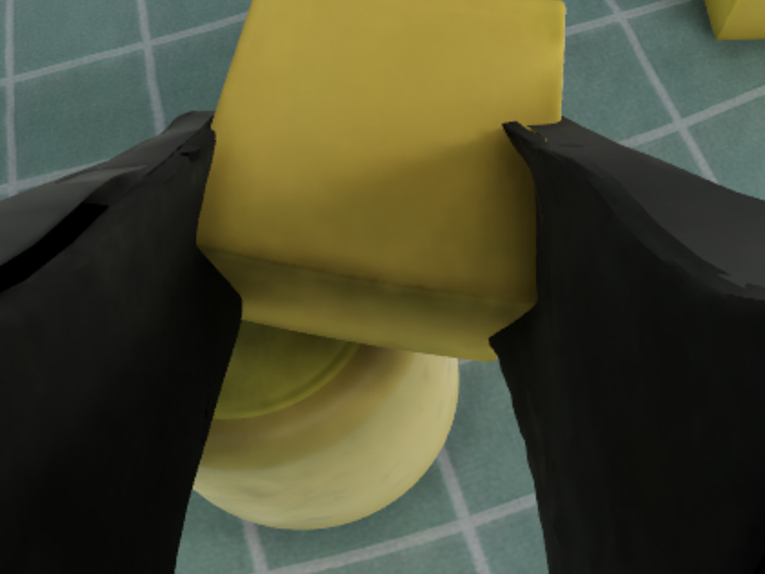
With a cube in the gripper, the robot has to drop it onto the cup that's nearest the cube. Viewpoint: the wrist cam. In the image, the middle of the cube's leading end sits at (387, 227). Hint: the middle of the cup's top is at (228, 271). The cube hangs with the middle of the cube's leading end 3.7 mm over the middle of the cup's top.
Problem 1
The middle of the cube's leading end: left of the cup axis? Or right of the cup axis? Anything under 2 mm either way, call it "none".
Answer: Right
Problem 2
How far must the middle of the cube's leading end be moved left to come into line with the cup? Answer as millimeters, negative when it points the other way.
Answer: 23.3
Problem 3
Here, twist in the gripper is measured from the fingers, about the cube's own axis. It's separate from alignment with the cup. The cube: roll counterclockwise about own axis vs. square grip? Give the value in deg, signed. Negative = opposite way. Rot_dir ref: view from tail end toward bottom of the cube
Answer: -11
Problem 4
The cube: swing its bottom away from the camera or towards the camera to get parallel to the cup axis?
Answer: Towards
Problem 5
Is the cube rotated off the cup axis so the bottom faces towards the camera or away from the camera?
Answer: Away
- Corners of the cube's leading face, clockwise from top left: (294, 104), (522, 137), (495, 364), (237, 319)
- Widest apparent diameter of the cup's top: 365 px
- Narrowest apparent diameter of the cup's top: 339 px
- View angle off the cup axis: 22°
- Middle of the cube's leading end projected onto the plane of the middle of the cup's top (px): (388, 237)
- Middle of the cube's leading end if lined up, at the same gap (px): (223, 262)
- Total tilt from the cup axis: 3°
